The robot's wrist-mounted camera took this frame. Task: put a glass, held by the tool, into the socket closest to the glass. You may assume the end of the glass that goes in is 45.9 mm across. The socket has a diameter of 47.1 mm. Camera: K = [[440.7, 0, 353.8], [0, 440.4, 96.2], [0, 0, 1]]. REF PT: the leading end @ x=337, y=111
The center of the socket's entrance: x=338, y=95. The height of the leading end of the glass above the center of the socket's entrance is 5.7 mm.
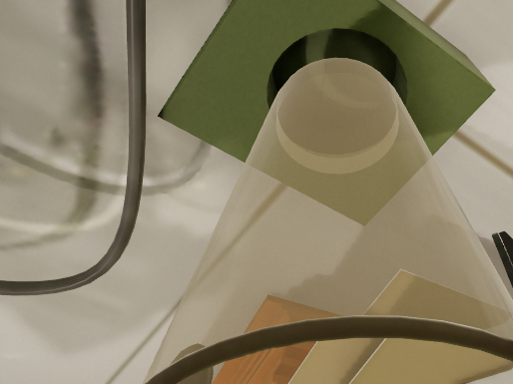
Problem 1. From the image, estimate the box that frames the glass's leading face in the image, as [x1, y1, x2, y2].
[276, 56, 397, 159]
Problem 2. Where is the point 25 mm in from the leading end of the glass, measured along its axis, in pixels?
x=339, y=160
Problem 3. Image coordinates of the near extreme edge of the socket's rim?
x=330, y=28
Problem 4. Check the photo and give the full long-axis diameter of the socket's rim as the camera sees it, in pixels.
141
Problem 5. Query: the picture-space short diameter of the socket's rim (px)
125
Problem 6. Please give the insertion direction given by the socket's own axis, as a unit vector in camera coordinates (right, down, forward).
[-0.09, -0.45, 0.89]
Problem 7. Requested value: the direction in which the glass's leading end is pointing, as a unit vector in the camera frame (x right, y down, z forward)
[-0.05, -0.51, 0.86]
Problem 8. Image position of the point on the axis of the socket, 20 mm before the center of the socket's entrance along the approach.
x=341, y=126
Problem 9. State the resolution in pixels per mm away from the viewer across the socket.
2.7
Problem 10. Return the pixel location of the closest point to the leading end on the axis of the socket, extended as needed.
x=339, y=103
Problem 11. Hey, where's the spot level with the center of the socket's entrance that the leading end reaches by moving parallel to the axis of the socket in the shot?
x=336, y=103
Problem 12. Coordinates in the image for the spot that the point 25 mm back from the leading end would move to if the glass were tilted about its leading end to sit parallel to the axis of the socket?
x=342, y=154
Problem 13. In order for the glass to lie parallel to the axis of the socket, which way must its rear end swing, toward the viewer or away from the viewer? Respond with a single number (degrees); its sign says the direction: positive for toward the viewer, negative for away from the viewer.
4
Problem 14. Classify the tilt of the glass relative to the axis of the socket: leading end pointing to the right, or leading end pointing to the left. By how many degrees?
2° right
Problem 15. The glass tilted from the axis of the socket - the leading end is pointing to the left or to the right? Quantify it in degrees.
2° right
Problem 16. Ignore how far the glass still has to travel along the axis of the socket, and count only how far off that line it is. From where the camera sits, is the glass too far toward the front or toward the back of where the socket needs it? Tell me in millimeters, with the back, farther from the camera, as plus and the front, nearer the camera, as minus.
+3 mm
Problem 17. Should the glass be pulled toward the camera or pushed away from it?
pulled
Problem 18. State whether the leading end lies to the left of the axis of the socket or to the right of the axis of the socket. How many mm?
1 mm left
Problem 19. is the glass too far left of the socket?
yes
